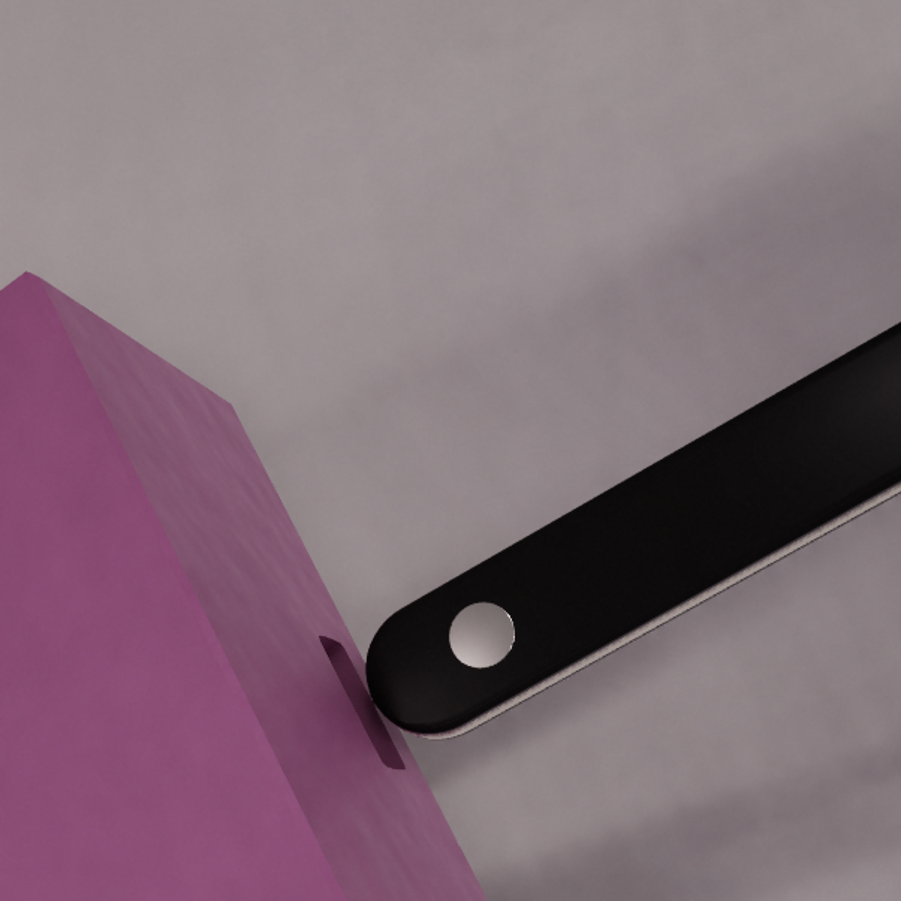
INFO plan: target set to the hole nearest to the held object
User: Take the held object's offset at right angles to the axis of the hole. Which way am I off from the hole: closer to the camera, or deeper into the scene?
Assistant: Deeper into the scene.

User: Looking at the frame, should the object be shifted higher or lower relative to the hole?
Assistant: Higher

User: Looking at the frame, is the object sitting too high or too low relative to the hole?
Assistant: Too low

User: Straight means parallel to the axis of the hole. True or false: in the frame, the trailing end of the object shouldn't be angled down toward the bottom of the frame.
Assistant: True

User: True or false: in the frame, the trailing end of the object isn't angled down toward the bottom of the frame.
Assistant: False

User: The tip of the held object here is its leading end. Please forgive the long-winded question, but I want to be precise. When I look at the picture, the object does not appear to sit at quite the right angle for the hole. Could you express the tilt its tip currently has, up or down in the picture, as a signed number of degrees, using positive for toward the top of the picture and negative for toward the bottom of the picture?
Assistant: +2°

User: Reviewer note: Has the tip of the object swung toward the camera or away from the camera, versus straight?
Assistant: The tip has swung 3° toward the camera.

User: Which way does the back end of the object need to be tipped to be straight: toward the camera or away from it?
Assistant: The back end needs to be tipped toward the camera.

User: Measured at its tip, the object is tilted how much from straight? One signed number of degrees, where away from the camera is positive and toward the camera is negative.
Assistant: -3°
